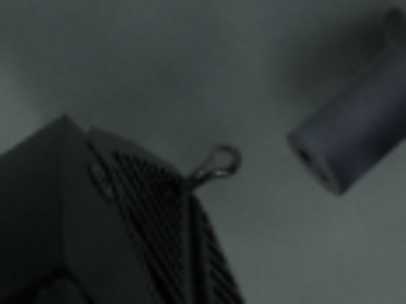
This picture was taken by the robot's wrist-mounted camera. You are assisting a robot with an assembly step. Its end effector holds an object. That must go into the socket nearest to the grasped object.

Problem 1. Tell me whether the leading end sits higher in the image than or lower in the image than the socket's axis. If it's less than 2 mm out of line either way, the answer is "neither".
higher

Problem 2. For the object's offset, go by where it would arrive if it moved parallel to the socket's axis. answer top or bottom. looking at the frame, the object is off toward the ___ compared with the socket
top

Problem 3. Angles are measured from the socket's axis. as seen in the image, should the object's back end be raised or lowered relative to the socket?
it should be lowered.

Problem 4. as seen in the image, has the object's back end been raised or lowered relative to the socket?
it's been raised.
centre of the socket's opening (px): (313, 165)
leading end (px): (238, 149)
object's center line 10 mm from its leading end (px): (193, 180)
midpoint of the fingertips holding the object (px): (126, 229)
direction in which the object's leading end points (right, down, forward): [0.82, -0.57, 0.04]
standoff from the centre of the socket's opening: 0.86 cm
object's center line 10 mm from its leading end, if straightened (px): (196, 184)
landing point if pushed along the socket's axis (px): (273, 119)
